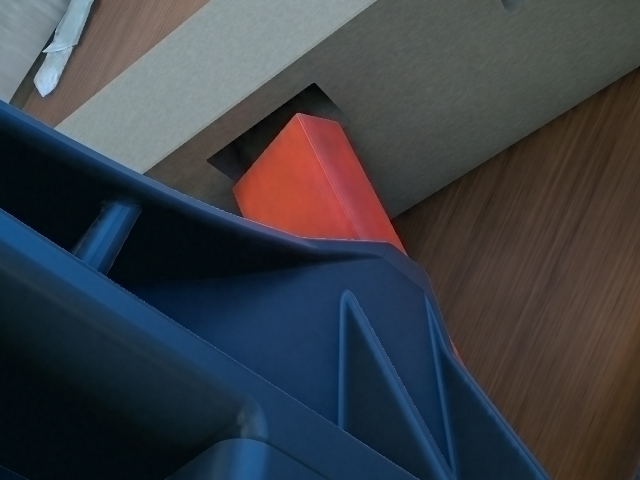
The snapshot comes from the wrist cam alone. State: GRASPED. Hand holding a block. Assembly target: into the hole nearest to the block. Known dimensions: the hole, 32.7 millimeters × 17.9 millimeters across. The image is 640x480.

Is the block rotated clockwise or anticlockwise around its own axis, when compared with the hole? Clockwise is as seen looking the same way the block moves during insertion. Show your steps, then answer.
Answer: Across its leading end, its midline runs from [252, 191] to [318, 116]
Matched to the hole, that would run from [238, 187] to [331, 122]
So it's rolled about 21° anticlockwise
Answer: anticlockwise
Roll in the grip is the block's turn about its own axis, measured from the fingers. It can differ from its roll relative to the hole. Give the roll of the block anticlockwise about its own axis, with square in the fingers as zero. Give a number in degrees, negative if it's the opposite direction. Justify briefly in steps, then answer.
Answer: Across its leading end, its midline runs from [252, 191] to [318, 116]
Square in the fingers, that would run from [247, 190] to [323, 117]
So it's rolled about 7° anticlockwise
Answer: 7
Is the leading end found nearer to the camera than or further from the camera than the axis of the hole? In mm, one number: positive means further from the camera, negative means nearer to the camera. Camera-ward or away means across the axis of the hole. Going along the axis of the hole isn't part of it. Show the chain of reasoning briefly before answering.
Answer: Leading end at [283, 155], hole at [279, 140]
Gap along the axis ≈ 5.2 mm
Pushed straight in, it lands at [278, 140]
Its miss has a component of 0.8 px nearer to the camera
Scale that way ≈ 2.85 px/mm
Offset = 0.8 / 2.85 = 0.3 mm
Answer: -0.3
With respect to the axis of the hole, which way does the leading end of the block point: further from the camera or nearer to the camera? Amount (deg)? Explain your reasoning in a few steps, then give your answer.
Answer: Leading end at [283, 155]
20 mm back along its center line: [314, 223]
If it were straight, that would be at [306, 218]
The difference has a component of 8.1 px further from the camera
At about 2.6 px/mm, that's 8.1 / 2.6 = 3.1 mm
Its rear end leans asin(3.1 / 20) = 9° that way, so its leading end points nearer to the camera
Answer: nearer, 9°
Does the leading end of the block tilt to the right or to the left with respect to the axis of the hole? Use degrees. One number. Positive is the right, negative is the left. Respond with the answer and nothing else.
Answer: -4
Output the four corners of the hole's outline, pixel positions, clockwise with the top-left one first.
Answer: [205, 160], [314, 81], [351, 121], [249, 192]
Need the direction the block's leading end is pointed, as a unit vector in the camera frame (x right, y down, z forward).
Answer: [-0.38, -0.83, 0.42]
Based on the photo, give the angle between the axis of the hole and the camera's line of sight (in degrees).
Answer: 47°
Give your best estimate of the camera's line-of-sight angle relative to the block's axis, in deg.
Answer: 57°
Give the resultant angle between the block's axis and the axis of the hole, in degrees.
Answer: 10°
